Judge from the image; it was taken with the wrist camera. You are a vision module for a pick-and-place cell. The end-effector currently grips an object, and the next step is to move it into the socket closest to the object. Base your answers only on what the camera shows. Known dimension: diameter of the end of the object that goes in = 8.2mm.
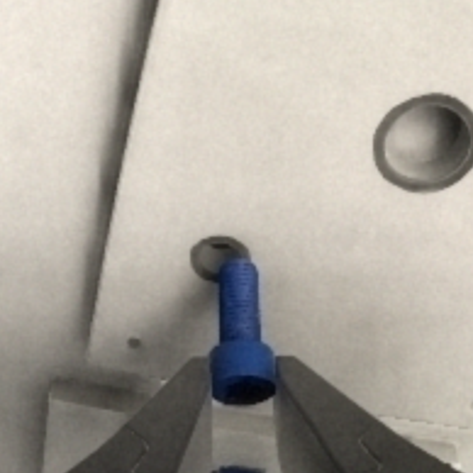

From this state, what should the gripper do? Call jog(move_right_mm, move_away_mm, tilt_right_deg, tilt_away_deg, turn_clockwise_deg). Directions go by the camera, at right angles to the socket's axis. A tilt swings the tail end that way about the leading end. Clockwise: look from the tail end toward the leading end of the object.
jog(-3.7, 0.0, -2, -15, 0)
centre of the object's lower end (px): (238, 270)
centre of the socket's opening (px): (220, 260)
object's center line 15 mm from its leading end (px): (240, 332)
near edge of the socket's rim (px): (220, 242)
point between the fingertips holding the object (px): (247, 370)
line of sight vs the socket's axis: 38°
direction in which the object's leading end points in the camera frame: [-0.06, -0.82, 0.57]
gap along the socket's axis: 3.5 mm
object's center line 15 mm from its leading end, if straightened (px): (238, 319)
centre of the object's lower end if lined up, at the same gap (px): (220, 270)
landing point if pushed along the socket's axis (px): (238, 260)
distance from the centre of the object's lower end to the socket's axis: 3.7 mm
